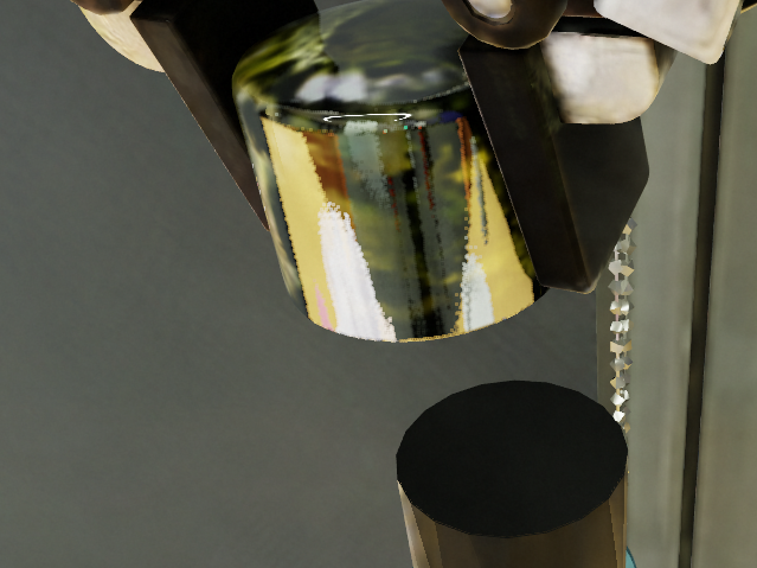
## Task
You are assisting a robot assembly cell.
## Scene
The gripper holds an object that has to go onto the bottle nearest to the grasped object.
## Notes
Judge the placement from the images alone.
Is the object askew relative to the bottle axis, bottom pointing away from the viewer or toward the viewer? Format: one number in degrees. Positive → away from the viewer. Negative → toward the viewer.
0.2

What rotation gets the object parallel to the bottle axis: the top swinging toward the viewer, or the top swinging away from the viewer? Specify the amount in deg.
Away, 0.2°

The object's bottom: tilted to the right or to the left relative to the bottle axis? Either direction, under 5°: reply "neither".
neither

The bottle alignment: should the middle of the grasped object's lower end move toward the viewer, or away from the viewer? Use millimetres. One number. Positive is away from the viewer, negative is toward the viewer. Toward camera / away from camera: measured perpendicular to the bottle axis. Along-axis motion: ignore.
-12

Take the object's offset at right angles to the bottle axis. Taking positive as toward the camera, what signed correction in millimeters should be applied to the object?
+12 mm
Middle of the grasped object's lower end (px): (428, 260)
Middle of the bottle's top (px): (510, 451)
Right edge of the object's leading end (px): (568, 243)
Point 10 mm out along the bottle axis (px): (506, 397)
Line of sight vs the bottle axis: 48.0°
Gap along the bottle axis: 26 mm
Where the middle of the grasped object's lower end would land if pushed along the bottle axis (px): (448, 405)
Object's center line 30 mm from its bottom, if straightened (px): (397, 41)
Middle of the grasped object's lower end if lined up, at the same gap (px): (497, 302)
